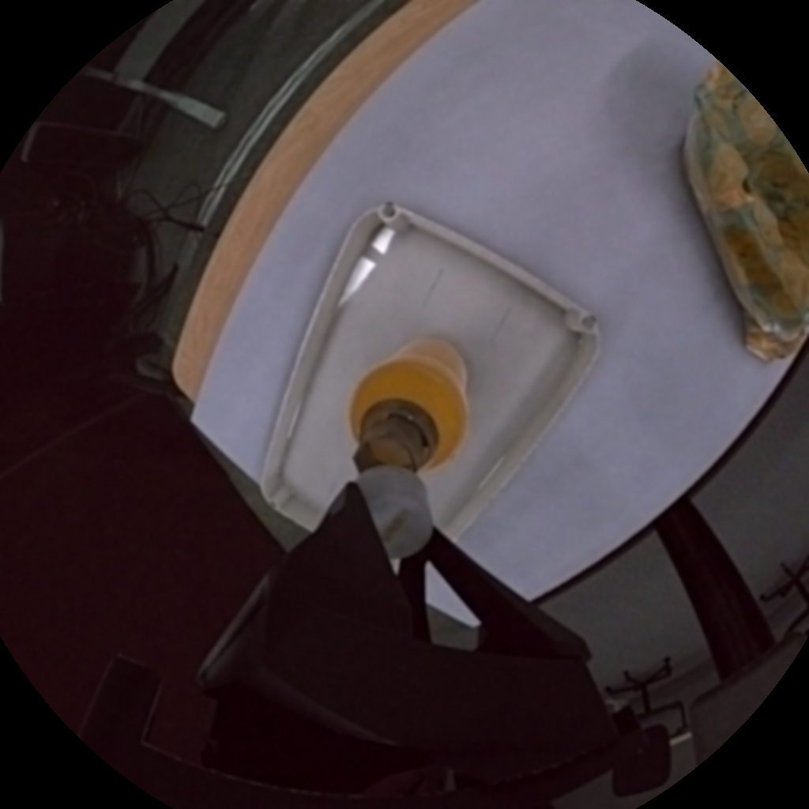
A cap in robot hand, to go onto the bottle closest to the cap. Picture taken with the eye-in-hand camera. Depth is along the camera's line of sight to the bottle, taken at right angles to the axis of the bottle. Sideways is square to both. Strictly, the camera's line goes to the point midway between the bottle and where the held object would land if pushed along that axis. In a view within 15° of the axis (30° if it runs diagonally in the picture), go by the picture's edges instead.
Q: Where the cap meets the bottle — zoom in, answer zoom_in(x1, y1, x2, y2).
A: zoom_in(300, 400, 490, 590)
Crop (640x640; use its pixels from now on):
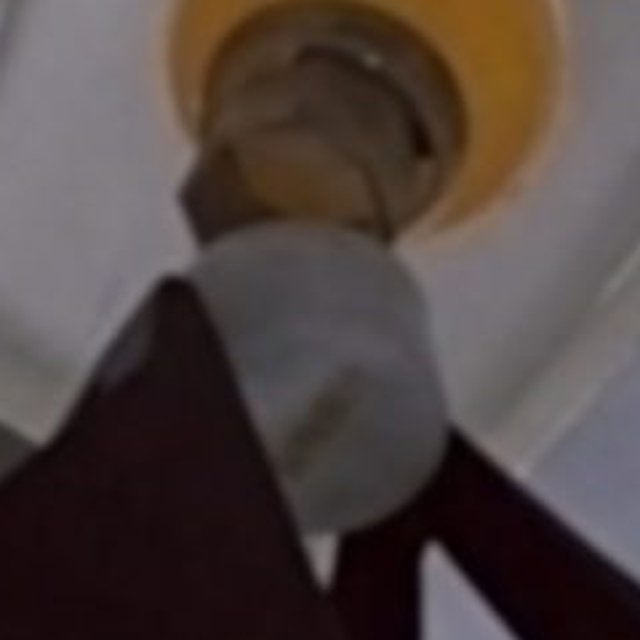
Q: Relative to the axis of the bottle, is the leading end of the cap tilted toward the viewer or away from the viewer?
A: Away
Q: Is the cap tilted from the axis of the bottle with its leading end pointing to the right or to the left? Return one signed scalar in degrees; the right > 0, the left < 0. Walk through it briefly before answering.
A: Leading end at (296, 334)
10 mm back along its center line: (299, 388)
If it were straight, that would be at (273, 389)
The difference has a component of 23.4 px to the right
At about 9.35 px/mm, that's 23.4 / 9.35 = 2.5 mm
Its rear end leans asin(2.5 / 10) = 14° that way, so its leading end points to the left
Final answer: -14
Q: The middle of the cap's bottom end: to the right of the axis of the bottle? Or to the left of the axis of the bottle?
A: Right
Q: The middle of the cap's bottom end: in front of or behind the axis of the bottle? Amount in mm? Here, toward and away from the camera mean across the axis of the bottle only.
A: 11.0 mm behind
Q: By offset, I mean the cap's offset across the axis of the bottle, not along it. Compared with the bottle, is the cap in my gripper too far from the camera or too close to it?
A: It's too far from the camera.
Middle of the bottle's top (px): (283, 218)
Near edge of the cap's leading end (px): (342, 224)
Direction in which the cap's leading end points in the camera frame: [-0.08, -0.34, 0.94]
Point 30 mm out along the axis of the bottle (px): (198, 389)
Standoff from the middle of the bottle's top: 4.7 mm
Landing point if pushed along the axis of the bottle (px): (305, 310)
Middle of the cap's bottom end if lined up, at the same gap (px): (272, 240)
